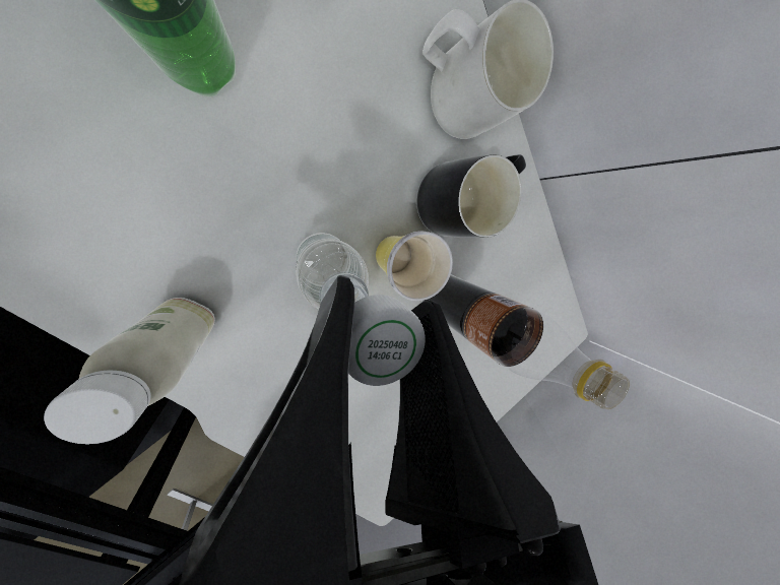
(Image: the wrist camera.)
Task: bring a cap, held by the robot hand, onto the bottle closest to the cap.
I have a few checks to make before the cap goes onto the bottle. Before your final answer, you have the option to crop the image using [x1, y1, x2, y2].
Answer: [270, 220, 430, 380]
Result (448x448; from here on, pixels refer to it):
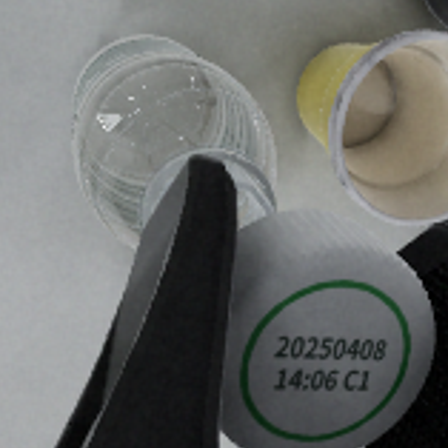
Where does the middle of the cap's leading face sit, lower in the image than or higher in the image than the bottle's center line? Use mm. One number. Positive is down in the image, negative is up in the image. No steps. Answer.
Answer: -9.2
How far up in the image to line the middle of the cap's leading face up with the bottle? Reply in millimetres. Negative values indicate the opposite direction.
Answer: -9.2
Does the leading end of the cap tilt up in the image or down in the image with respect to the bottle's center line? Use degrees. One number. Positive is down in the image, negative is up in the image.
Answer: 0
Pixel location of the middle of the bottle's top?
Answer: [222, 234]
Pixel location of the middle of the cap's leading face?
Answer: [295, 312]
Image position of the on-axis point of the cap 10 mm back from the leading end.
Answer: [317, 346]
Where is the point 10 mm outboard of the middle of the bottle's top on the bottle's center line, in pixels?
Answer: [232, 251]
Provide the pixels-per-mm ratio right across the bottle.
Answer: 4.6
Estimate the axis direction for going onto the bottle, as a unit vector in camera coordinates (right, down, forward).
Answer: [-0.34, -0.29, 0.89]
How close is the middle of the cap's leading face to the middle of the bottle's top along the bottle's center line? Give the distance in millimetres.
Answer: 57.8 mm
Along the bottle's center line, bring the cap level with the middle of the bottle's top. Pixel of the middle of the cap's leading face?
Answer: [216, 195]
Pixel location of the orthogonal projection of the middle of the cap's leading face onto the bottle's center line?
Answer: [301, 368]
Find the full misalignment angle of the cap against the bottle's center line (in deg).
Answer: 0
